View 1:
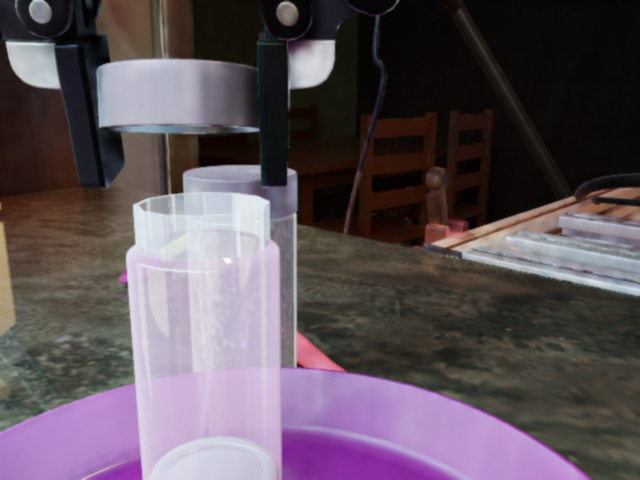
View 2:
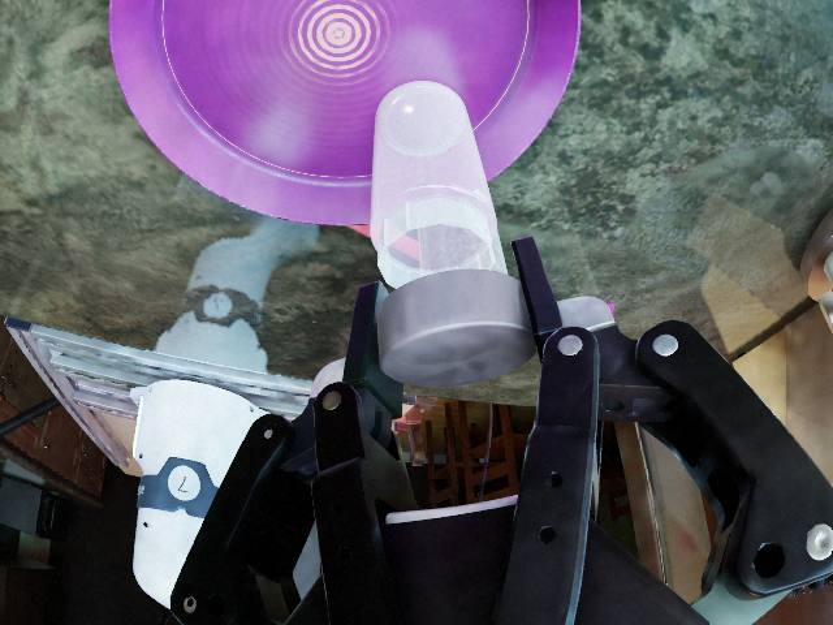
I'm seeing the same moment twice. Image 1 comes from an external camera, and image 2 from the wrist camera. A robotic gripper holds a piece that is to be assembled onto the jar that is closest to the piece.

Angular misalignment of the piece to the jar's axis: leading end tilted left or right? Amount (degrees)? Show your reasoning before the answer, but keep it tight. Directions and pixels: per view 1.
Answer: Leading end at (185, 129)
10 mm back along its center line: (183, 91)
If it were straight, that would be at (183, 91)
The difference has a component of 0.4 px right
At about 3.9 px/mm, that's 0.4 / 3.9 = 0.1 mm
Its tail end leans asin(0.1 / 10) = 1° that way, so its leading end points left
Final answer: Left, 1 degree
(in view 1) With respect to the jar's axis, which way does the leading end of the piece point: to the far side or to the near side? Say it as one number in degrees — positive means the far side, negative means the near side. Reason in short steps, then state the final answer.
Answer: If it were straight, the piece would be seen about 86° from end-on
It's seen about 93° from end-on
Its tail end leans 93 - 86 = 7° to the far side, so its leading end points to the near side
Final answer: -7
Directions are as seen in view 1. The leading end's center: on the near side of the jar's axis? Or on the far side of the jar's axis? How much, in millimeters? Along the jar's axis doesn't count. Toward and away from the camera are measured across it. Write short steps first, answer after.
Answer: View 1: leading end at (185, 129), jar at (202, 203)
View 2: leading end at (453, 311), jar at (437, 263)
Let g be the gap along the axis, d the offset away from view 1's camera, and s the offset to the right in view 1
s ≈ -3.8 mm
In view 1 it looks 19.6 mm out along the axis: 0.98 g + 0.18 d = 19.6
In view 2 it looks 13.7 mm out along the axis: 0.76 g + 0.59 d + 0.28 s = 13.7
Solving: g = 20.2 mm, d = -1.0 mm
Final answer: Near side, 1.0 mm
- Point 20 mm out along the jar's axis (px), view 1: (199, 129)
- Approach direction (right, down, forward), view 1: [-0.01, 0.97, 0.24]
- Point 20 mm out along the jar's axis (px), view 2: (442, 317)
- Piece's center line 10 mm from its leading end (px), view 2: (458, 344)
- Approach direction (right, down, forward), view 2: [-0.05, -0.83, 0.56]
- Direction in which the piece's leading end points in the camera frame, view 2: [-0.10, -0.88, 0.47]
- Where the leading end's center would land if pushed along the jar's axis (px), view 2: (447, 257)
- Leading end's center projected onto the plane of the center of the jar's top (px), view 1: (188, 204)
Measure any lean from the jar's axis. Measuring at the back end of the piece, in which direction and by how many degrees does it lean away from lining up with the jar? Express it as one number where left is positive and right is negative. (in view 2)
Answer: -2°
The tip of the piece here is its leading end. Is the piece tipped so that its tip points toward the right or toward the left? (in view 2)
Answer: Its tip points toward the left.
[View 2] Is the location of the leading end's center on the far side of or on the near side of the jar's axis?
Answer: Near side
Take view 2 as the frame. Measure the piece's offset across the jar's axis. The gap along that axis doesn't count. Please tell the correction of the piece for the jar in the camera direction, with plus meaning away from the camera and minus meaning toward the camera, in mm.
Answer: +2.3 mm
